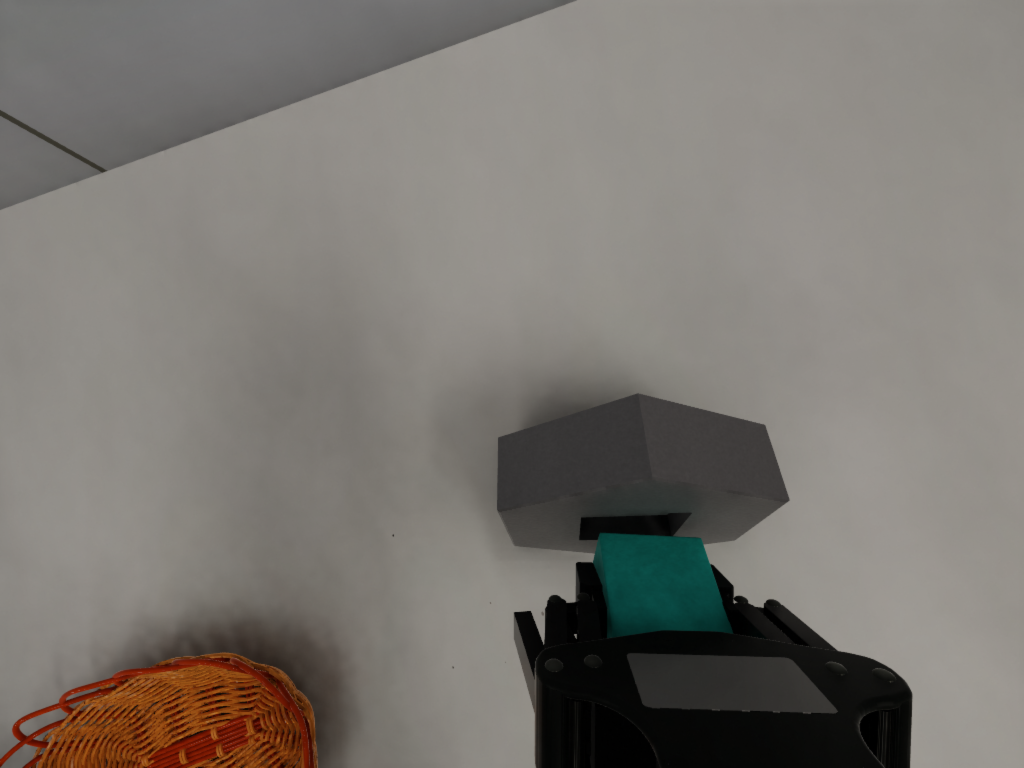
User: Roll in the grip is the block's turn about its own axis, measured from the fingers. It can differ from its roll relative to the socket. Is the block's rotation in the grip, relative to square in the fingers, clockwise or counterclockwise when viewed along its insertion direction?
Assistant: Clockwise
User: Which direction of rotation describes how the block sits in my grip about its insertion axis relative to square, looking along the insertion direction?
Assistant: Clockwise
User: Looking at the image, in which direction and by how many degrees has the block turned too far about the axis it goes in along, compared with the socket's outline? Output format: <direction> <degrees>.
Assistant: clockwise 7
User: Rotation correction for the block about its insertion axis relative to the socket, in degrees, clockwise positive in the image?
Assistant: -7
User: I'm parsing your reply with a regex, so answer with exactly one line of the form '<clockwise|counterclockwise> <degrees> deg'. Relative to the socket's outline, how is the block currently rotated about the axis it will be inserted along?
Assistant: clockwise 7 deg
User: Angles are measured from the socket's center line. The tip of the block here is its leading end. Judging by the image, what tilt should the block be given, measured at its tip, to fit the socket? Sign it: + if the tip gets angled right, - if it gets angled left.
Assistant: 3°
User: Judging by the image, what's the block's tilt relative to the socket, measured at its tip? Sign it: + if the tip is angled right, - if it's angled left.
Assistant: -3°
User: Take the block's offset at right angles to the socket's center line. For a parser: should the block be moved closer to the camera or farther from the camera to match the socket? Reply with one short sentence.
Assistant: It should be moved closer to the camera.
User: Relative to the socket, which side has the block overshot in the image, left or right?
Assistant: Right
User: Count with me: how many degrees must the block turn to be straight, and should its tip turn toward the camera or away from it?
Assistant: 22 degrees, toward the camera.
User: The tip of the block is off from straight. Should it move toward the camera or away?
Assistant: toward
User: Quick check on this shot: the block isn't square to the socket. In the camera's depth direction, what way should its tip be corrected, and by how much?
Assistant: Toward the camera, 22°
